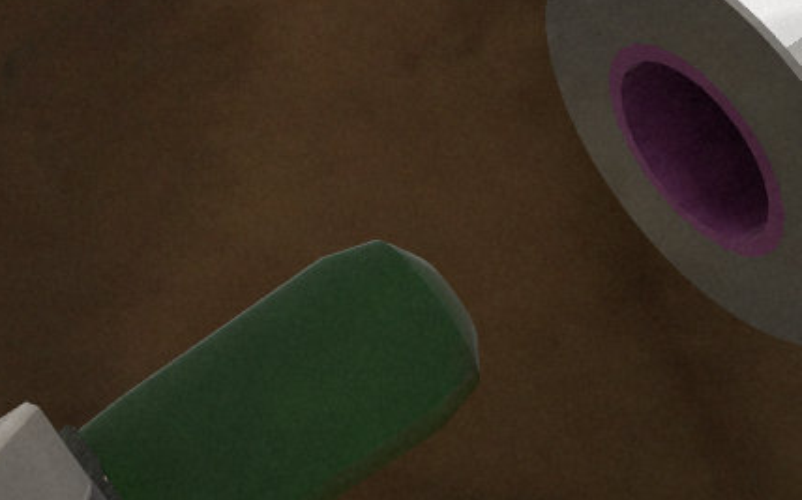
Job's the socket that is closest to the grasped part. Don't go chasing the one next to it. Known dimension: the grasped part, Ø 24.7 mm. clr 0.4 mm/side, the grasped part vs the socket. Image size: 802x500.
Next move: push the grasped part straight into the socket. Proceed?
No. Shift the grasped part 0.6 mm toward the bottom of the picture and 1.6 mm further from the camera. Then push it straight in.
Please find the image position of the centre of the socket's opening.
[690, 151]
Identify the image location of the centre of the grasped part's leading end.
[448, 299]
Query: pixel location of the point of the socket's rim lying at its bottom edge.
[753, 239]
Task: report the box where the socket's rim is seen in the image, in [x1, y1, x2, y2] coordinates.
[620, 60, 768, 239]
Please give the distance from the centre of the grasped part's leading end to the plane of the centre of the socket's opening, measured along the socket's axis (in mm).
35.3 mm
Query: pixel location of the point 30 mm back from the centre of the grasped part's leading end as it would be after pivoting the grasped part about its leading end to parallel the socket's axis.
[237, 434]
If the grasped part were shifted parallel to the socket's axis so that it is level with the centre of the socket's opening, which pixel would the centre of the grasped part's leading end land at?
[692, 144]
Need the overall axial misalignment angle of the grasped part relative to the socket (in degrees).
1°
